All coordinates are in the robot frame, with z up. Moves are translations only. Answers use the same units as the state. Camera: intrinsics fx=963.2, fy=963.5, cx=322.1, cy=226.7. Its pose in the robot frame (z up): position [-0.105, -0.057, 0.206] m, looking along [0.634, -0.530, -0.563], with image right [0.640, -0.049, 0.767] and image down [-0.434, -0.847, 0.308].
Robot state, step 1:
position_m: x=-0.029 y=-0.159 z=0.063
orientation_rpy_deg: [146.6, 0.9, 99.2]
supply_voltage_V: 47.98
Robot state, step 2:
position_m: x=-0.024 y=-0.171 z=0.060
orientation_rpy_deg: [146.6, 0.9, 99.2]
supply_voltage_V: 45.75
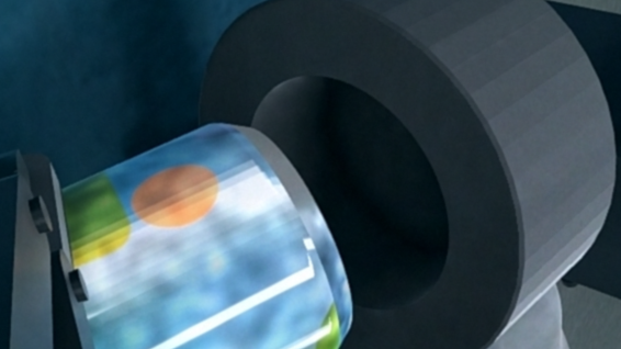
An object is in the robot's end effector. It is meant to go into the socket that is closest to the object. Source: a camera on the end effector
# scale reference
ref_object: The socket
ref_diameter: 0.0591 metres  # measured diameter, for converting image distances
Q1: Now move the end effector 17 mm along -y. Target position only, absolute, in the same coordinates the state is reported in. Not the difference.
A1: x=-0.024 y=-0.188 z=0.060
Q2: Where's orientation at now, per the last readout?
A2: [146.6, 0.9, 99.2]
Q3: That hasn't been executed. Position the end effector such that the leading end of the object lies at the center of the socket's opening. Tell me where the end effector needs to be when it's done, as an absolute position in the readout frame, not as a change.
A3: x=-0.001 y=-0.176 z=0.054
